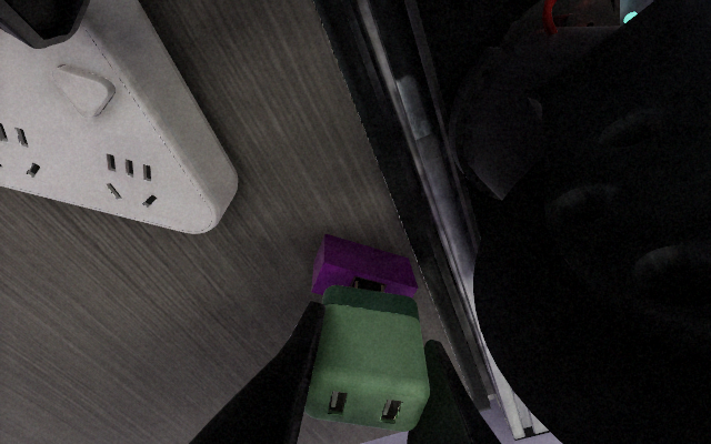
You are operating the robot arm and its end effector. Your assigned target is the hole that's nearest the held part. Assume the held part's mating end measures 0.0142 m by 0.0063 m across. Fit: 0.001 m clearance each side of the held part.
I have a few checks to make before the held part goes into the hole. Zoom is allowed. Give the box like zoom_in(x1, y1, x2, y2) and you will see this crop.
zoom_in(280, 230, 450, 400)
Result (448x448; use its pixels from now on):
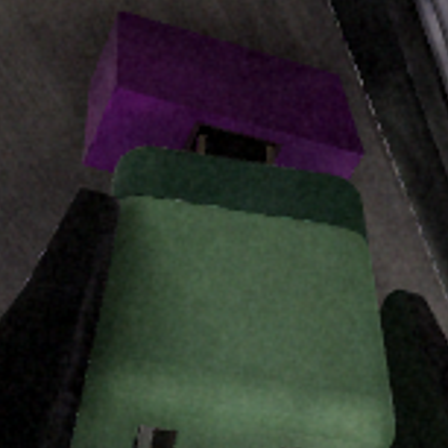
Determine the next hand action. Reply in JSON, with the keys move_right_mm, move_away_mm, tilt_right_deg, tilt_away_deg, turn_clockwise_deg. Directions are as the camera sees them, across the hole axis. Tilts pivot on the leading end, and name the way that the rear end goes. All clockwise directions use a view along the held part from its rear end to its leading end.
{"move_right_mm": -0.4, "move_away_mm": 5.8, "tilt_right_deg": 7, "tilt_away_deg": 2, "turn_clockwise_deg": 12}
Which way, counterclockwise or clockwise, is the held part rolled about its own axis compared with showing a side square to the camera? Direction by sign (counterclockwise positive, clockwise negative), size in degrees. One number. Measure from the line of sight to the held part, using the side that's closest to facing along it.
-8
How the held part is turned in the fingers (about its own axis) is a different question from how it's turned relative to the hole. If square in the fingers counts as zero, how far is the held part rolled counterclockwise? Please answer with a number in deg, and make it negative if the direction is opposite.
12
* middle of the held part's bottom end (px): [233, 150]
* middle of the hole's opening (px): [231, 150]
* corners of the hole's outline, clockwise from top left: [200, 124], [276, 145], [260, 175], [185, 155]
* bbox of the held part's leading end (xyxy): [193, 131, 273, 169]
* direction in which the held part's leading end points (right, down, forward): [0.06, -0.48, 0.87]
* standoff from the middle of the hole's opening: 7 mm
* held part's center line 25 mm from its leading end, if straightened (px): [247, 253]
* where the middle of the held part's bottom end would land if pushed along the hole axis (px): [230, 127]
